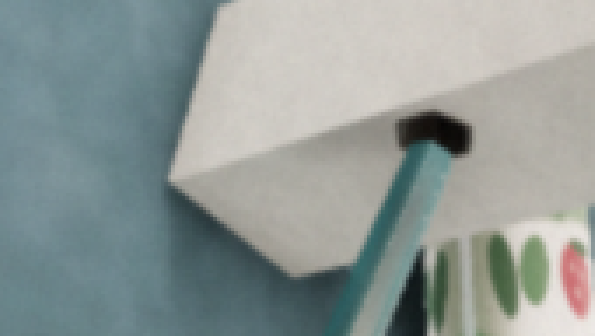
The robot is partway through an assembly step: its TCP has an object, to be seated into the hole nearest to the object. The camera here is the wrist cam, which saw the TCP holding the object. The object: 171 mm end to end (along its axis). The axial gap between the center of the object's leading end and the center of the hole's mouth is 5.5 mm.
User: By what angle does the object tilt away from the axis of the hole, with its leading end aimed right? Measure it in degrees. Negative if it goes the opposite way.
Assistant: +14
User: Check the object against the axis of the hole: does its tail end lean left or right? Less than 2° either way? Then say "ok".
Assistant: Left
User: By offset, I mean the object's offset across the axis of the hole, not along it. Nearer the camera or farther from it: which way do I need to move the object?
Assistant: Farther from it.
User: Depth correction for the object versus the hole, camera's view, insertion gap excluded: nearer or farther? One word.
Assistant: farther
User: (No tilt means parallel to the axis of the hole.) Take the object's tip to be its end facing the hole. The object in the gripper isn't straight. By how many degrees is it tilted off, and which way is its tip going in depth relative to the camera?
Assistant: 5°, tip away from the camera
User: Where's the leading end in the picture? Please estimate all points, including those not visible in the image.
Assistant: (431, 155)
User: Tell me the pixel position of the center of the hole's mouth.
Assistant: (434, 137)
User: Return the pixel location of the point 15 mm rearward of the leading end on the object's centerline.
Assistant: (398, 231)
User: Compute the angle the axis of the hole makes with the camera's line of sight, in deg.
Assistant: 52
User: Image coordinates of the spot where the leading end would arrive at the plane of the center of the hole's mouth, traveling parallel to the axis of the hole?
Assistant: (434, 126)
